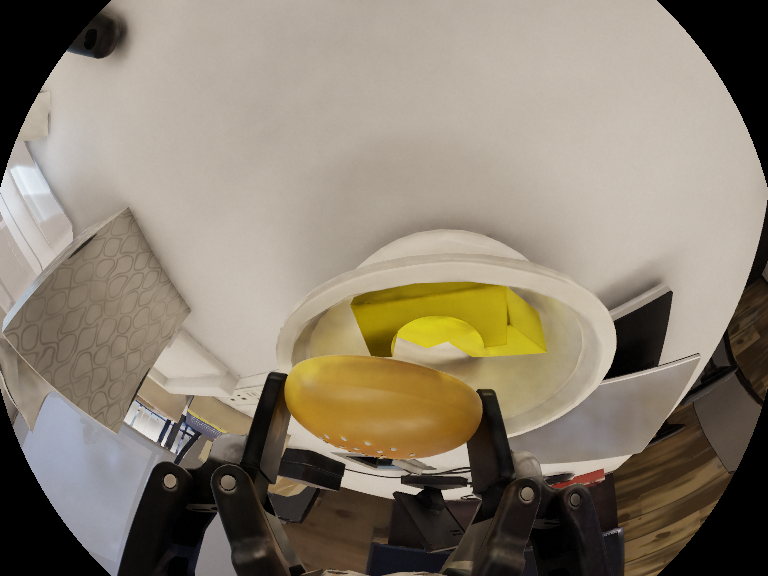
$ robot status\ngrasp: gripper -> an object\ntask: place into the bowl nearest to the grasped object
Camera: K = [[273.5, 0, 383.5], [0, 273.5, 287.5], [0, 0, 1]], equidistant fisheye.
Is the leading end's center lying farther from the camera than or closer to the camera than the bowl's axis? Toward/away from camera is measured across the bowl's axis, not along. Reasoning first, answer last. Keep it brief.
Leading end at (383, 400), bowl at (445, 399)
Gap along the axis ≈ 10.7 mm
Pushed straight in, it lands at (386, 377)
Its miss has a component of 19.3 px closer to the camera
Scale that way ≈ 1.05 px/mm
Offset = 19.3 / 1.05 = 18.4 mm
Final answer: closer
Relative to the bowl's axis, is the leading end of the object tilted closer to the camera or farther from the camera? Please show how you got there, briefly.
If it were straight, the object would be seen about 66° from end-on
It's seen about 71° from end-on
Its back end leans 71 - 66 = 5° farther from the camera, so its leading end points closer to the camera
Final answer: closer
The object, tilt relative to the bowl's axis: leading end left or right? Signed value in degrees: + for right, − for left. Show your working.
Leading end at (383, 400)
20 mm back along its center line: (374, 451)
If it were straight, that would be at (375, 450)
The difference has a component of 2.0 px left
At about 2.86 px/mm, that's 2.0 / 2.86 = 0.7 mm
Its back end leans asin(0.7 / 20) = 2° that way, so its leading end points right
Final answer: +2
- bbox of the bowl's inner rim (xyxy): [292, 282, 598, 441]
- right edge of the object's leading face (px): (479, 407)
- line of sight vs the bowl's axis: 65 degrees
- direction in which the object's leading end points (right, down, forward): [0.16, -0.72, 0.68]
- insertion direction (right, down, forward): [0.13, -0.67, 0.73]
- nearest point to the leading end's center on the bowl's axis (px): (445, 421)
